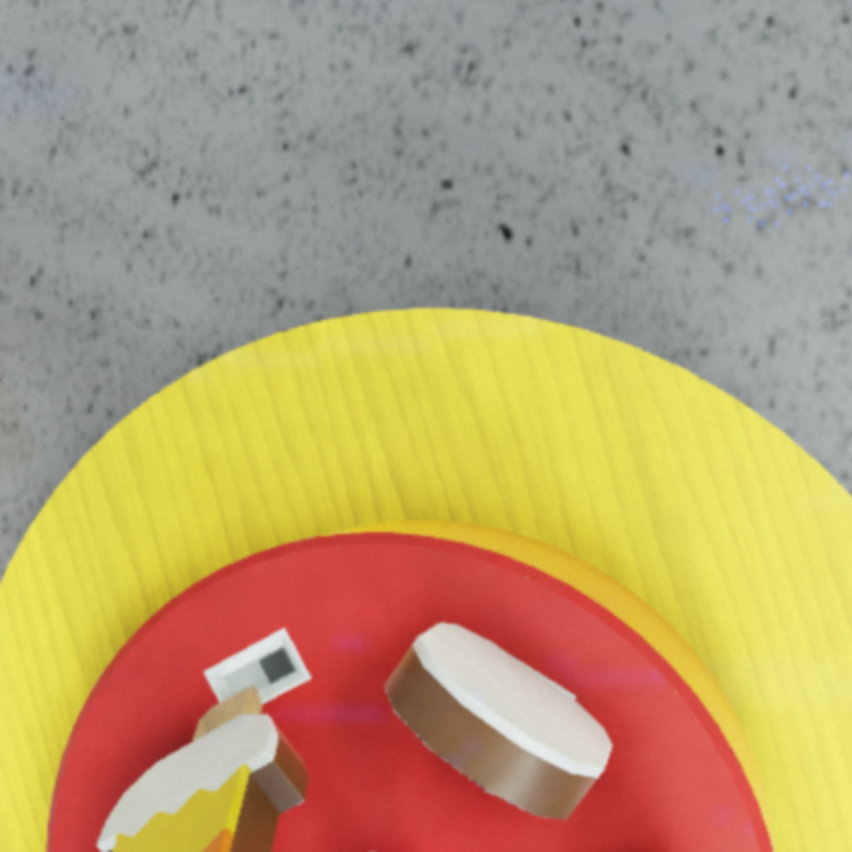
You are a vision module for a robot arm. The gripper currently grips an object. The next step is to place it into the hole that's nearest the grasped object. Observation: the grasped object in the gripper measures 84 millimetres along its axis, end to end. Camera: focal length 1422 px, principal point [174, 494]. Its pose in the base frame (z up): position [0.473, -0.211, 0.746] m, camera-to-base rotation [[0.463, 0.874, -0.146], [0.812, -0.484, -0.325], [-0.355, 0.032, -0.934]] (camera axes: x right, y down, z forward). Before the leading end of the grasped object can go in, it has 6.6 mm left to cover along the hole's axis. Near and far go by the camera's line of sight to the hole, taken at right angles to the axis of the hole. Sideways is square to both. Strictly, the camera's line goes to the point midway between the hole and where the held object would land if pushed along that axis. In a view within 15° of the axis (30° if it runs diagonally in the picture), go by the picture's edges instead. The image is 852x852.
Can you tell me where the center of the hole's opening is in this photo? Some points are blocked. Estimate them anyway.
[256, 675]
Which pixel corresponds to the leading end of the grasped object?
[234, 699]
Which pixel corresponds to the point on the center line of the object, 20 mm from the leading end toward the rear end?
[211, 778]
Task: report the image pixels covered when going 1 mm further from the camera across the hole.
6.6
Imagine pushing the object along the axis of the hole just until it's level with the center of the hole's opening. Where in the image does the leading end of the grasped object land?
[249, 691]
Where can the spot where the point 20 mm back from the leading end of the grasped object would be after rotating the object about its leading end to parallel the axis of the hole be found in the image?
[184, 725]
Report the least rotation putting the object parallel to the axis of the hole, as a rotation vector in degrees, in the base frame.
[-2, -22, 0]
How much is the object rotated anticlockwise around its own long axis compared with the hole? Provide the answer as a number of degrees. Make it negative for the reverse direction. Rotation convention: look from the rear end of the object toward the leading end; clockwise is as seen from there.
2
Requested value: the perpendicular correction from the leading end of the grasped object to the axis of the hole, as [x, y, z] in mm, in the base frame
[-1.6, 2.2, 0.0]
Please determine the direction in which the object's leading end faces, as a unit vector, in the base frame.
[-0.37, 0.03, -0.93]
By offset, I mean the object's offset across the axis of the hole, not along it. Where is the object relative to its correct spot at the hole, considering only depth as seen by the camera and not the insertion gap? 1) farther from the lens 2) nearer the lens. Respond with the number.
1
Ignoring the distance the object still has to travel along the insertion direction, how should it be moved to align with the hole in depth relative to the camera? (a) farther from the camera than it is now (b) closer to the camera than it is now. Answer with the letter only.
b
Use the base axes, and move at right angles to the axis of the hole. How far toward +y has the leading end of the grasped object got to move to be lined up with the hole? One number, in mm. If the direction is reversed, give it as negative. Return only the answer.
2
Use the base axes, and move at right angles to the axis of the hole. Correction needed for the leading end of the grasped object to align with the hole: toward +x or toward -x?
-x
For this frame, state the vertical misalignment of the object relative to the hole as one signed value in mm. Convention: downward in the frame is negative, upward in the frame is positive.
-2 mm
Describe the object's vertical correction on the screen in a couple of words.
Move it up
